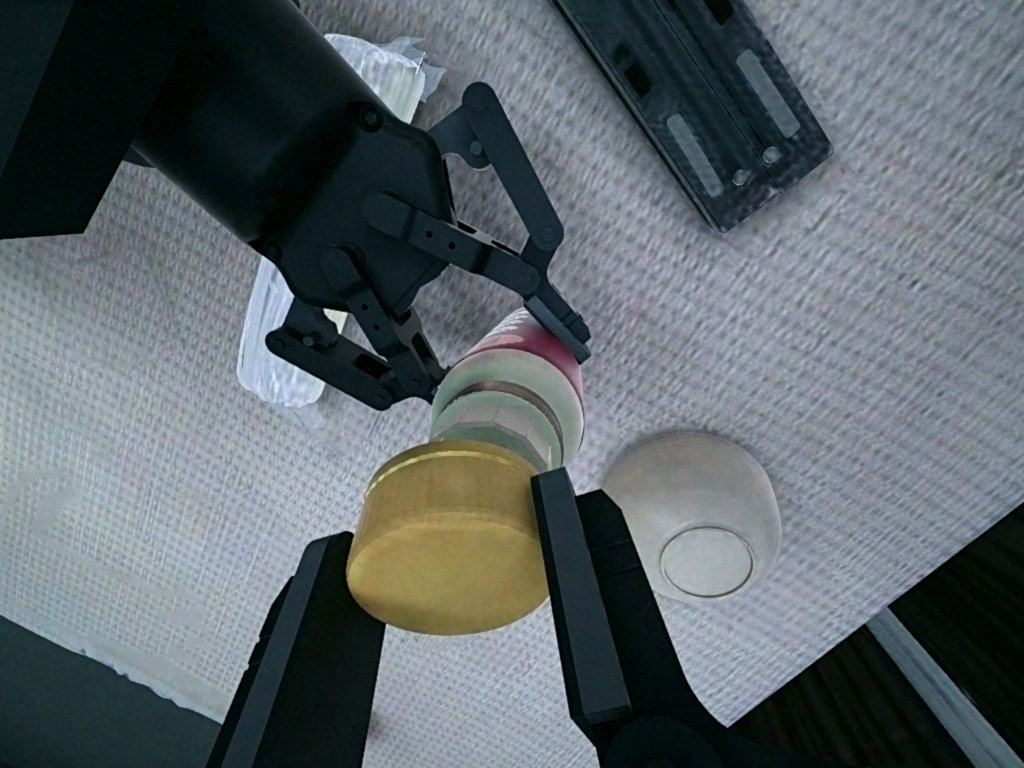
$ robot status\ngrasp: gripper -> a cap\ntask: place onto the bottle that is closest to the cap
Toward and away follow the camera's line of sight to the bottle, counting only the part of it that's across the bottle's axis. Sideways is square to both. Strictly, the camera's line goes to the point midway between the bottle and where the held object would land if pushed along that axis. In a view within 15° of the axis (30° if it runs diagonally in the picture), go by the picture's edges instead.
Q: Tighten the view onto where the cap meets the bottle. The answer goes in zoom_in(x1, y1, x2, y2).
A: zoom_in(320, 340, 590, 610)
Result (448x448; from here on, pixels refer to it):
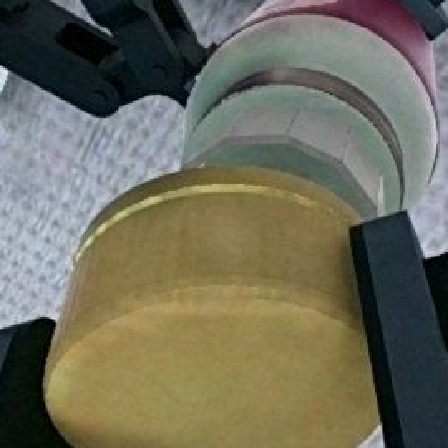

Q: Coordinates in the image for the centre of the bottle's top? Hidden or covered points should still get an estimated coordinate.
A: (271, 237)

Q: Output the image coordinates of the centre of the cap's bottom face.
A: (230, 277)

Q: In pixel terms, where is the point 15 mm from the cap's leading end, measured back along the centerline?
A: (225, 383)

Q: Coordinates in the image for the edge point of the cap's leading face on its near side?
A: (281, 169)

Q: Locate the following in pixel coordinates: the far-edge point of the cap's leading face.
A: (189, 363)

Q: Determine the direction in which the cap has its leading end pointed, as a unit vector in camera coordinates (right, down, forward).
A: [-0.07, -0.55, 0.83]

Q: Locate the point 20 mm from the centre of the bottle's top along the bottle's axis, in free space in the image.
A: (238, 325)

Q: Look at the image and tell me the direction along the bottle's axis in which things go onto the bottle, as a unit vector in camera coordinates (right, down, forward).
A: [0.14, -0.31, 0.94]

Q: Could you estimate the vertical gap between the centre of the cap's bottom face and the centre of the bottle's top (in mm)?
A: 13.1 mm

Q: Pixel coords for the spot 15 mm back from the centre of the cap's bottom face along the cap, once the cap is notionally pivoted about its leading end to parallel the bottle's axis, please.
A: (194, 358)

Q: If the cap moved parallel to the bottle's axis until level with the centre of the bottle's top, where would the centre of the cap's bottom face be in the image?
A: (252, 225)

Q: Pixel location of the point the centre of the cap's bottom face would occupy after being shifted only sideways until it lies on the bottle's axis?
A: (251, 290)

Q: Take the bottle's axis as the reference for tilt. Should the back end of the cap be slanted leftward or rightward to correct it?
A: It should be slanted leftward.

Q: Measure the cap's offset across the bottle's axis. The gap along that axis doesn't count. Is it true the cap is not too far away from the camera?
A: Yes

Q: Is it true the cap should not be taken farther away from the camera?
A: No

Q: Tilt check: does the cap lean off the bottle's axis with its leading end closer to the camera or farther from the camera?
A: Closer

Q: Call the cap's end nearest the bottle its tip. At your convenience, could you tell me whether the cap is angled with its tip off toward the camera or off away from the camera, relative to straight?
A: Toward

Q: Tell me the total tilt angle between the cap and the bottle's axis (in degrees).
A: 19°
